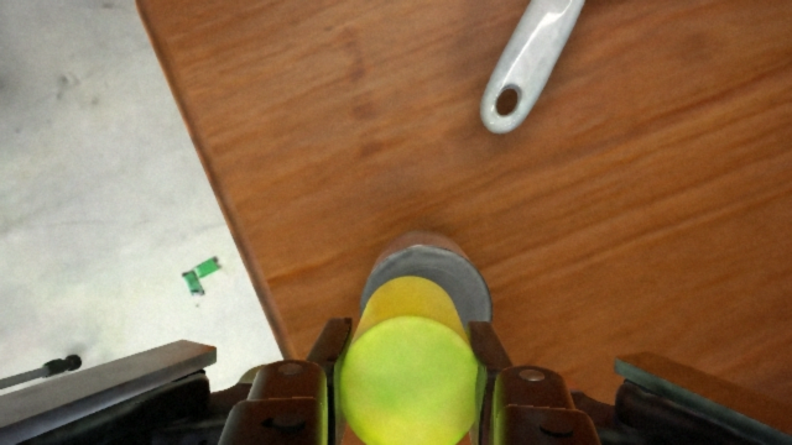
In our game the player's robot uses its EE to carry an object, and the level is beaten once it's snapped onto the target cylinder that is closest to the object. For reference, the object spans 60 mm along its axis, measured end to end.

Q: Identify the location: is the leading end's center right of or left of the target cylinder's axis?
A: Left
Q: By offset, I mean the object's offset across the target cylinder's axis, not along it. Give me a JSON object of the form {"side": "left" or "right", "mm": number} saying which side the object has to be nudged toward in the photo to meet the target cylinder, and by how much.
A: {"side": "right", "mm": 5.1}
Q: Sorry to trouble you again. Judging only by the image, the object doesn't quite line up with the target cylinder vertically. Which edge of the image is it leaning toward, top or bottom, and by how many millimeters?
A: Bottom, 2.1 mm
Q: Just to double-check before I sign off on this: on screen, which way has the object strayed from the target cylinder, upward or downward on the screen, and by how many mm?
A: Downward, 2.1 mm
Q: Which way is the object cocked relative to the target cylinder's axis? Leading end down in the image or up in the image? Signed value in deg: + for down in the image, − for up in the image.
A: +1
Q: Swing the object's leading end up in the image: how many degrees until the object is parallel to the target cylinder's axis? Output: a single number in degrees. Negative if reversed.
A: +1
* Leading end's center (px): (410, 322)
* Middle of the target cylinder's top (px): (426, 312)
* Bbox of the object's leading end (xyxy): [363, 275, 457, 368]
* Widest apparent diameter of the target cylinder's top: 134 px
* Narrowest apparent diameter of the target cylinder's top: 131 px
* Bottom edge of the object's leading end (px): (410, 368)
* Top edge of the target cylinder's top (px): (426, 245)
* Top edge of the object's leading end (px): (410, 275)
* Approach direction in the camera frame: [0.03, -0.07, 1.00]
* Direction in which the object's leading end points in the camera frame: [0.03, -0.04, 1.00]
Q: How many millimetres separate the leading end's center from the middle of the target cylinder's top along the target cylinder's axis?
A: Can't tell exactly when looking along the axis: roughly 2 to 21 mm. A side view would help.
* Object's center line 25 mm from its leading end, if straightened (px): (410, 345)
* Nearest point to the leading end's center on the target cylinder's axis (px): (426, 315)
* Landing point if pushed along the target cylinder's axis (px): (410, 318)
